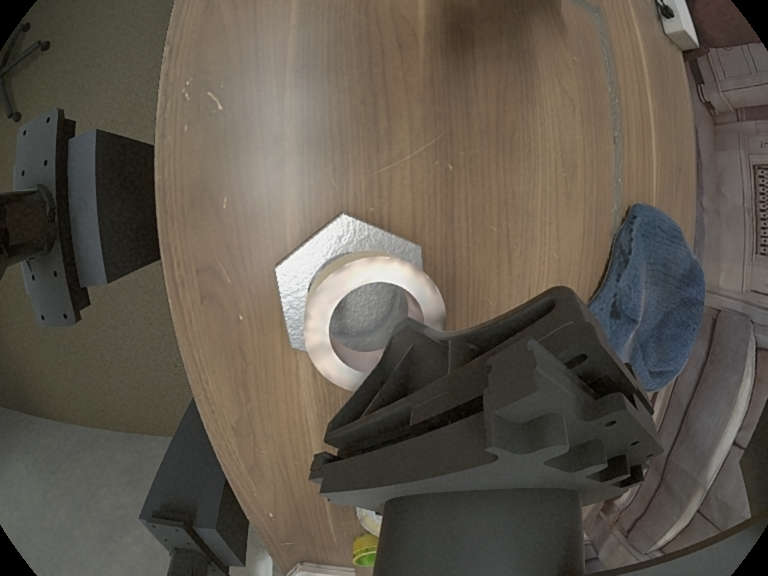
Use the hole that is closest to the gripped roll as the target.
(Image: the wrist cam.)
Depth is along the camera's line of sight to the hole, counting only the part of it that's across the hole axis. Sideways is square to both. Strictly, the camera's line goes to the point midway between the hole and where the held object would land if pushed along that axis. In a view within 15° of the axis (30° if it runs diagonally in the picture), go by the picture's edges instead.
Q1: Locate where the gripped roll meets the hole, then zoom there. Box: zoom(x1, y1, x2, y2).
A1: zoom(210, 210, 450, 450)
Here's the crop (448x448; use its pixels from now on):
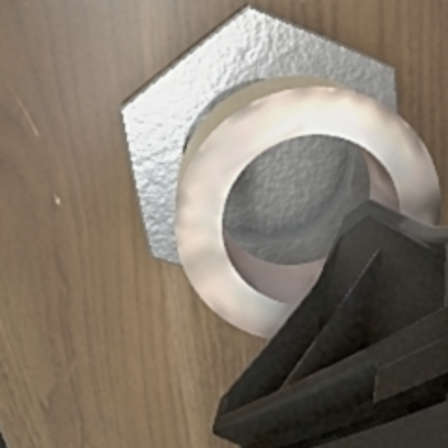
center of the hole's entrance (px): [269, 164]
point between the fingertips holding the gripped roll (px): [382, 223]
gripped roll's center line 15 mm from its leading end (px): [305, 209]
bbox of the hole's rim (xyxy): [181, 77, 354, 244]
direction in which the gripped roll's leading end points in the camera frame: [-0.22, -0.22, 0.95]
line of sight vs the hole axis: 19°
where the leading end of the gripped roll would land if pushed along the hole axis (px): [270, 138]
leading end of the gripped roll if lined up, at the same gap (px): [294, 227]
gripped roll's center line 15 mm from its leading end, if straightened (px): [304, 212]

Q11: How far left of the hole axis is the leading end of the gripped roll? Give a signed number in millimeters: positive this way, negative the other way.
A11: -4.1

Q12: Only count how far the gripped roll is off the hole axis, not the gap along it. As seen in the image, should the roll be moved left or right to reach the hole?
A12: Left

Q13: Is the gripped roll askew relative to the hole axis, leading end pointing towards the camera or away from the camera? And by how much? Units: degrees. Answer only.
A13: 3° away

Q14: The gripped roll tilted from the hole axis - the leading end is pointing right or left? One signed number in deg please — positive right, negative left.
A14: -2

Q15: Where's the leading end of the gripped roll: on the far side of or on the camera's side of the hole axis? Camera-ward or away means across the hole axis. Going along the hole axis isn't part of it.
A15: camera's side
